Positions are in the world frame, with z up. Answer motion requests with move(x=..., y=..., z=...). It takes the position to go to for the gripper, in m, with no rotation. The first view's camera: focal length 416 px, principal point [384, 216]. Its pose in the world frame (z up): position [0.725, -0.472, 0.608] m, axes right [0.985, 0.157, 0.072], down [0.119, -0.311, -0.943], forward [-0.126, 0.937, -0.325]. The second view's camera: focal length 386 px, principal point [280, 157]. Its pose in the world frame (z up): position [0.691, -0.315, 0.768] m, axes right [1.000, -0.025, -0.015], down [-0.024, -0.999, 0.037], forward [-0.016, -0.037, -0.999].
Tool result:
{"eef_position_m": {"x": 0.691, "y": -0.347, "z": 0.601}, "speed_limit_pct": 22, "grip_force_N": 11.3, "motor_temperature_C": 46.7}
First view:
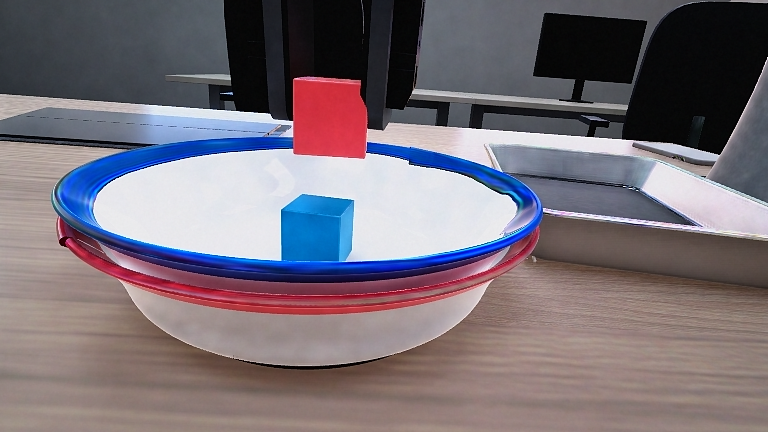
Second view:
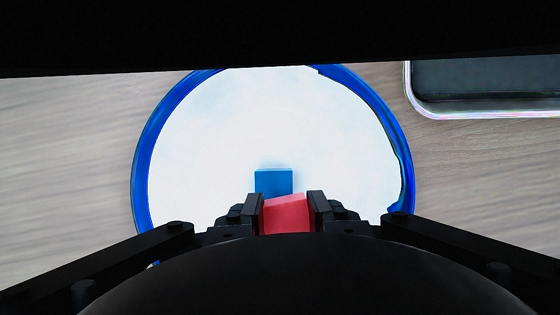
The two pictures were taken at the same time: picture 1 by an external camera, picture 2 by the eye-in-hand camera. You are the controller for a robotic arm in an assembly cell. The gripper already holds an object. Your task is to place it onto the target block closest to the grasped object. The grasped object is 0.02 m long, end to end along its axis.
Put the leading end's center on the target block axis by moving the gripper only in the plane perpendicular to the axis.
move(x=0.684, y=-0.337, z=0.601)
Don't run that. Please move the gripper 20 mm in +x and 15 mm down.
move(x=0.711, y=-0.347, z=0.586)
